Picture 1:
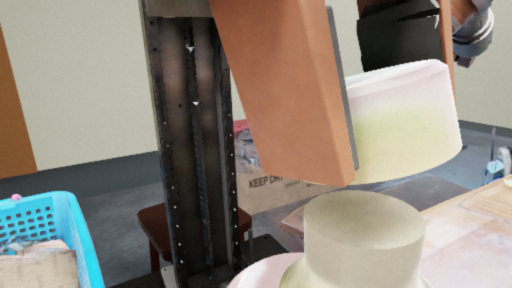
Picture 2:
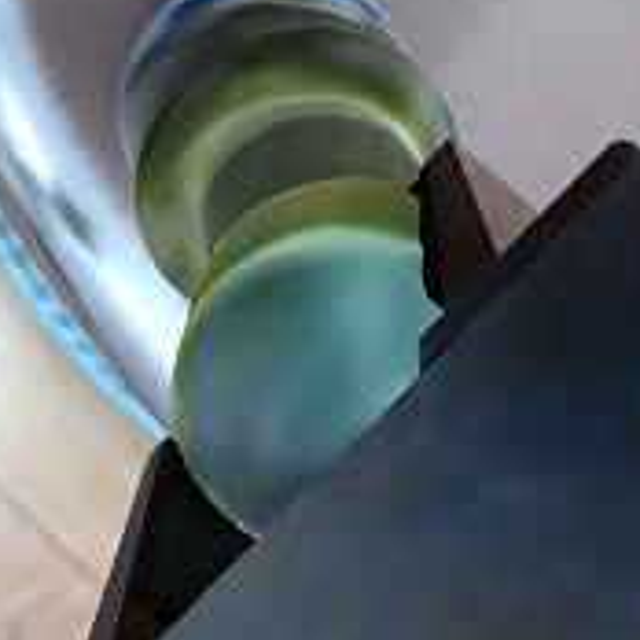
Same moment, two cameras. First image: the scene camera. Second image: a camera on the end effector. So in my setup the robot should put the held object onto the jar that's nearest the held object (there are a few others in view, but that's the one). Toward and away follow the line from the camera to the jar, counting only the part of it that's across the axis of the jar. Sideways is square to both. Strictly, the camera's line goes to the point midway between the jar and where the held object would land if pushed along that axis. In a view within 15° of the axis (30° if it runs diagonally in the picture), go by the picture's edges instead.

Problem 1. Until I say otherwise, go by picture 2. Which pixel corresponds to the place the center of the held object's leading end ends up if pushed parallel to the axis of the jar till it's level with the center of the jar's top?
(334, 271)

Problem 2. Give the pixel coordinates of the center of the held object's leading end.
(364, 338)

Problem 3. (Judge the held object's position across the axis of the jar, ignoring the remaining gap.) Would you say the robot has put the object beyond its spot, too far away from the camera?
Yes

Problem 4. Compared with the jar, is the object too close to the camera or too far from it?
Too far

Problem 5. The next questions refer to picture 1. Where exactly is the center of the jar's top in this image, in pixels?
(361, 214)

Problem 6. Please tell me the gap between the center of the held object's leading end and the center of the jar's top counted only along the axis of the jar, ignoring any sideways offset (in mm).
22.0 mm

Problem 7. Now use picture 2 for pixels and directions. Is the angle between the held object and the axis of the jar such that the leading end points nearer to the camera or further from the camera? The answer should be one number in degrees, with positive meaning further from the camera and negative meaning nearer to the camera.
8

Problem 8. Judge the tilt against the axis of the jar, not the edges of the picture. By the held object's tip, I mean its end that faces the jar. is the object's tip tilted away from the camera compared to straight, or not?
yes

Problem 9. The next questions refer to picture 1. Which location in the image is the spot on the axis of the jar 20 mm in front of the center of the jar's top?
(366, 157)

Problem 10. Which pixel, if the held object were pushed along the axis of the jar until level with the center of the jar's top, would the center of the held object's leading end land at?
(363, 217)

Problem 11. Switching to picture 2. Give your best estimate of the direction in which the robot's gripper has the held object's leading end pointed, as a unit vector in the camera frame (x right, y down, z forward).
[0.02, -0.28, 0.96]

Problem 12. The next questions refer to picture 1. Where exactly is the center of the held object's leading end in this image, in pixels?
(367, 153)

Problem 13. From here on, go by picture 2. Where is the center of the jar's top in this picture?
(334, 260)

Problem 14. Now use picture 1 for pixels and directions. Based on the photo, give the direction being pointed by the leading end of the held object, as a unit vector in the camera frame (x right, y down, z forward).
[0.27, 0.94, 0.19]

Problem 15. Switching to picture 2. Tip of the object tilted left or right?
Right

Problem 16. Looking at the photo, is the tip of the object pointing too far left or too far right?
It's pointing too far right.

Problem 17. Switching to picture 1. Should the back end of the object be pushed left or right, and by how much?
Right, 15°
